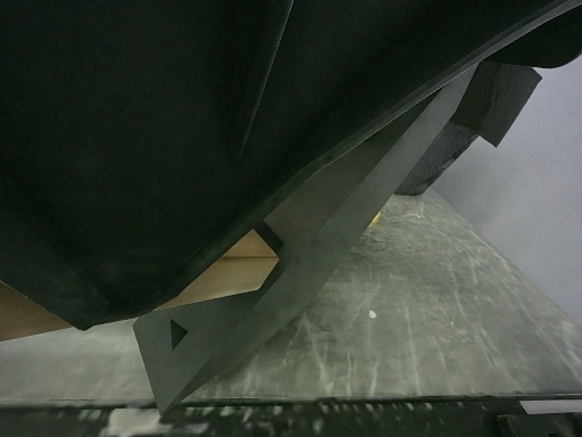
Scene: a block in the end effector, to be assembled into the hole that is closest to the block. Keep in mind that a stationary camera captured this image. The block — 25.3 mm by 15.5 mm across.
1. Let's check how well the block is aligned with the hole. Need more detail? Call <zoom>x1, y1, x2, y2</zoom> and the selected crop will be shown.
<zoom>180, 130, 390, 340</zoom>
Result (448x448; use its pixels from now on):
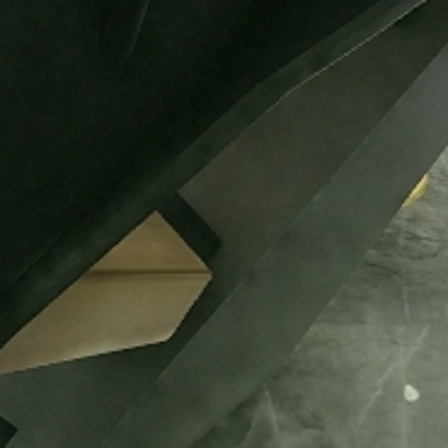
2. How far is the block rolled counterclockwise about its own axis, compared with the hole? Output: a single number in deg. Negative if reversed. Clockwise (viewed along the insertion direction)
4.4
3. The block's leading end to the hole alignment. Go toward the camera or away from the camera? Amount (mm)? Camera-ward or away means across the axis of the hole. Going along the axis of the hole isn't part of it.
Away, 3.8 mm
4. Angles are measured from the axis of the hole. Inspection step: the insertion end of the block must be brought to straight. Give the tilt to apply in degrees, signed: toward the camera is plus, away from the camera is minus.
-6.8°
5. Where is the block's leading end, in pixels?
(154,260)
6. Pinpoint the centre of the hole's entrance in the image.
(154,228)
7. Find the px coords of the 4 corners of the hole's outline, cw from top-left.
(143,154), (224,243), (167,311), (97,216)
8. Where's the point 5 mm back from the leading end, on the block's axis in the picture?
(134,260)
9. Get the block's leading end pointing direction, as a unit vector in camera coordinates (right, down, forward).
[0.55, 0.17, 0.82]
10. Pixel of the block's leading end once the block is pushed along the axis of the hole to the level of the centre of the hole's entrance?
(167,260)
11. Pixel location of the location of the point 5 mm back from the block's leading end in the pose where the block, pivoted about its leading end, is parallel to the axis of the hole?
(136,261)
